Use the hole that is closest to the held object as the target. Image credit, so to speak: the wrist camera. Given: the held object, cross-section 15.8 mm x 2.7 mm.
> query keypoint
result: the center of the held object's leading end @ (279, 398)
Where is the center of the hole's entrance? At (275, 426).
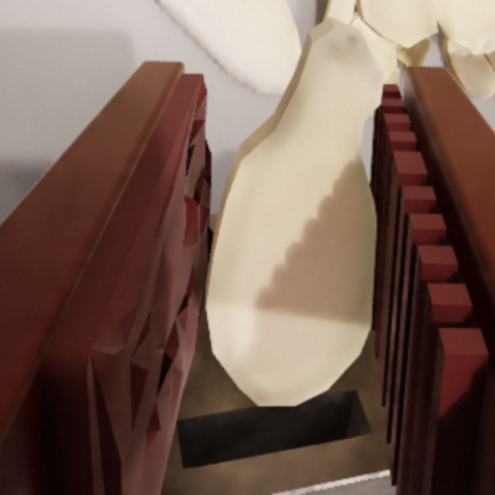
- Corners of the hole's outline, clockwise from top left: (173, 420), (355, 388), (375, 433), (183, 470)
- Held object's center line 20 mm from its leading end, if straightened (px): (305, 231)
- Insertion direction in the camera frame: [-0.12, 0.83, 0.54]
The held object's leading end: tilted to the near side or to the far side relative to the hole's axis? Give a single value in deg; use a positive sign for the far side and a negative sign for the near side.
-18
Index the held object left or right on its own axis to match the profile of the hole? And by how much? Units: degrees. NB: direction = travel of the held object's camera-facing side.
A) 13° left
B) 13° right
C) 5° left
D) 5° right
D
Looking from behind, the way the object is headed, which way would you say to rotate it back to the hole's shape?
Counterclockwise.
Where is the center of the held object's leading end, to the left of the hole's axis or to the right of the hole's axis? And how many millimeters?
0.0 mm
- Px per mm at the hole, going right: 10.5
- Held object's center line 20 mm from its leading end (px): (312, 194)
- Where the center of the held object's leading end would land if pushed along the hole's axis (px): (275, 426)
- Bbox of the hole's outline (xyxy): [173, 388, 375, 470]
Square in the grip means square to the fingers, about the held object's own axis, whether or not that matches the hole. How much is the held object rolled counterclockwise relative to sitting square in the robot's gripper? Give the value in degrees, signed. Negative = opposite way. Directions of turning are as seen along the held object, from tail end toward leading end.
14
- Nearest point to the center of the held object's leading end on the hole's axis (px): (279, 398)
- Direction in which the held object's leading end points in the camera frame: [-0.15, 0.96, 0.25]
